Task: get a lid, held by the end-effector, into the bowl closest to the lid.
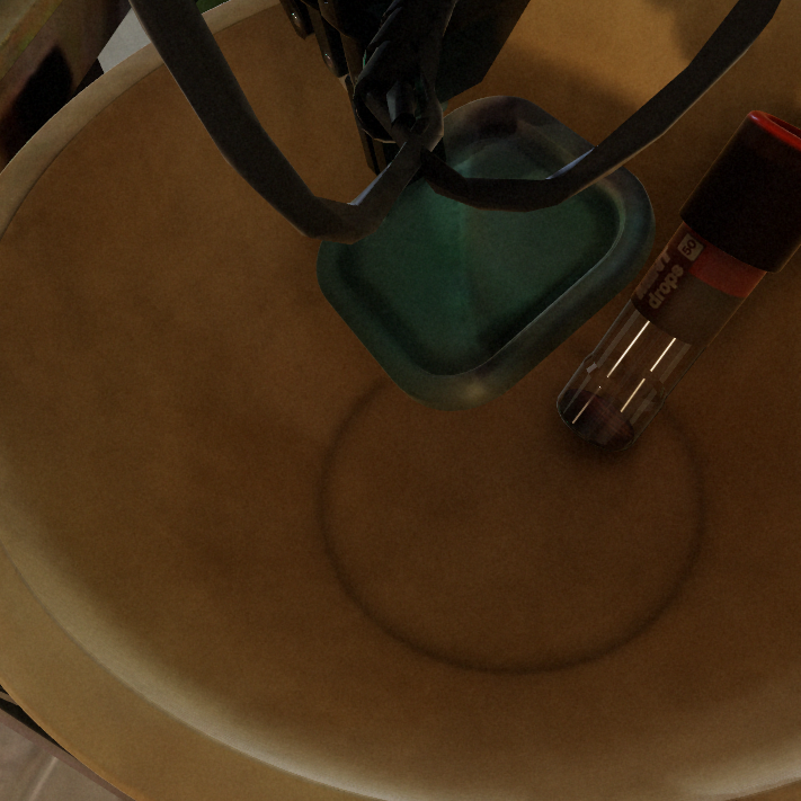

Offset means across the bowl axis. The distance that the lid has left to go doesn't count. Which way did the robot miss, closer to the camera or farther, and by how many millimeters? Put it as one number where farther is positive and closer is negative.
+26 mm
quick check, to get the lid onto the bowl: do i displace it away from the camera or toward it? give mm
toward the camera, 26 mm
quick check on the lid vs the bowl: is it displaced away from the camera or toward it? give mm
away from the camera, 26 mm
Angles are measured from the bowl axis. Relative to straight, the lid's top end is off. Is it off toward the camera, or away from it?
toward
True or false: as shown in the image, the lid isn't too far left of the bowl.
False
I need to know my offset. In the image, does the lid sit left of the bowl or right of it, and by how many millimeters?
Left of it, 7 mm
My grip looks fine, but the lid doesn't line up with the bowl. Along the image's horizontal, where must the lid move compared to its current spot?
To the right of it.
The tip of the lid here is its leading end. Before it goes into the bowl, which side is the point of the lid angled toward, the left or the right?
It's angled toward the right.
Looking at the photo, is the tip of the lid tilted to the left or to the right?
To the right.
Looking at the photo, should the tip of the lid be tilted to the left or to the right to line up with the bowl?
To the left.
